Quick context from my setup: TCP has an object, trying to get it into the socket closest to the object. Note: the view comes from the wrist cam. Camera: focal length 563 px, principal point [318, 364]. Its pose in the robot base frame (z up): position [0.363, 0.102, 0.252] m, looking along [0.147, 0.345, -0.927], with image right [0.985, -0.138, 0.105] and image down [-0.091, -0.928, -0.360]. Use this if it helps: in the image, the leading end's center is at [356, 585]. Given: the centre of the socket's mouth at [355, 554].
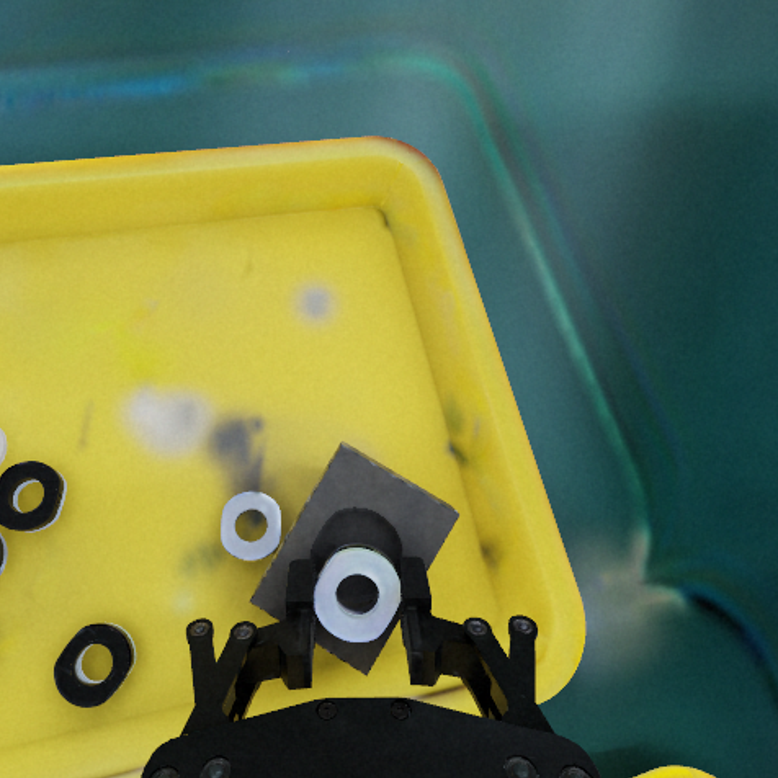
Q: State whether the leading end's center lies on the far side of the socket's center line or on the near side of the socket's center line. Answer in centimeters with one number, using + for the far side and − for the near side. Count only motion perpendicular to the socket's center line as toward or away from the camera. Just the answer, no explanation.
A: 0.85
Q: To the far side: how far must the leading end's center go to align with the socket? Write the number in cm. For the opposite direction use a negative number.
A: -0.85
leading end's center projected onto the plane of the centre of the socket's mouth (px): [356, 581]
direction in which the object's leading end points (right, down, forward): [0.04, 0.05, 1.00]
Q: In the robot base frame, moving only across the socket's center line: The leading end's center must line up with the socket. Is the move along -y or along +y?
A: +y
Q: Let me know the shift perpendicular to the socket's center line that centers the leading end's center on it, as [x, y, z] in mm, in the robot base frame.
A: [0.8, 8.1, 2.6]
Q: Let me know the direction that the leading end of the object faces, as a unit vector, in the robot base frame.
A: [0.18, 0.29, -0.94]
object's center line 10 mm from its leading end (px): [357, 597]
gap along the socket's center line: 0.41 cm
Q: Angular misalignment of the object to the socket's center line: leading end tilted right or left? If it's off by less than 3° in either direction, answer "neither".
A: neither
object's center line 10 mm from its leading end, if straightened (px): [357, 596]
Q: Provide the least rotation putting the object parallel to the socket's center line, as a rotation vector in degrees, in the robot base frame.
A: [-1, -1, 0]
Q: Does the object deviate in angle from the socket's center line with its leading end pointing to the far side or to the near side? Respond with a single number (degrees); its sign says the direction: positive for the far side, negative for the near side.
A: -1
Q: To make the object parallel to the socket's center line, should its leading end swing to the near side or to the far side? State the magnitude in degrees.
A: 1° to the far side
